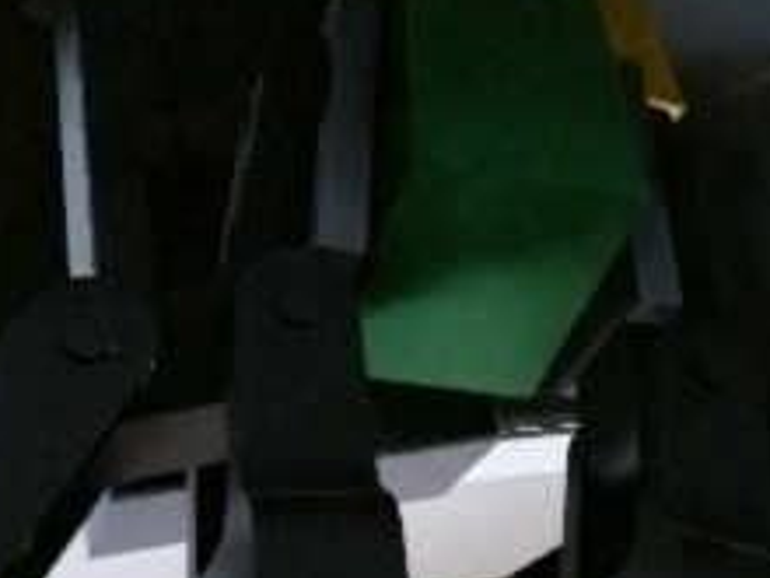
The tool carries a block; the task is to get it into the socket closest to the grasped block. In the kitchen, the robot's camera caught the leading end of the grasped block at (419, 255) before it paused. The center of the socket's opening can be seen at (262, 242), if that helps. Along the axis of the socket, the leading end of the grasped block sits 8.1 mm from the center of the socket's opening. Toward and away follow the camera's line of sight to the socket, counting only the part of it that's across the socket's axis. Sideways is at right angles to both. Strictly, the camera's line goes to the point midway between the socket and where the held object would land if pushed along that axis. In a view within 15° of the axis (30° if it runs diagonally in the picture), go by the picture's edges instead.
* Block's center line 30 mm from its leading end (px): (495, 94)
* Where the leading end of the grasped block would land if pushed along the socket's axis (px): (401, 282)
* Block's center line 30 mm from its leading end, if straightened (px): (497, 136)
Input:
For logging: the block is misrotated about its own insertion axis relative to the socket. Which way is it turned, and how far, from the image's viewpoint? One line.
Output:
clockwise 14 degrees
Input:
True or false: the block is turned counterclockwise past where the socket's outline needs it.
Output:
False
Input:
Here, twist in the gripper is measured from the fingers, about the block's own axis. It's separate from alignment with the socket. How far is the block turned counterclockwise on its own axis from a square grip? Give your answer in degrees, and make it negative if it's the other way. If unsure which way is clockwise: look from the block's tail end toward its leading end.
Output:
1
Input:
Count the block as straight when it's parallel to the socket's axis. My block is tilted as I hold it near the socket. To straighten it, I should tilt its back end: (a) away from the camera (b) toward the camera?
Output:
b
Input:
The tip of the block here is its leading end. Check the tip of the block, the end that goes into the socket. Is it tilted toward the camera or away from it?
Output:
Toward the camera
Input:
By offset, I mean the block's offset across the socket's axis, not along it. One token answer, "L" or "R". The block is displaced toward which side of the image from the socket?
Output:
R
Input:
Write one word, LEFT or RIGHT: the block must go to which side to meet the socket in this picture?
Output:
LEFT
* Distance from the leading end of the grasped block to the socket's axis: 20 mm
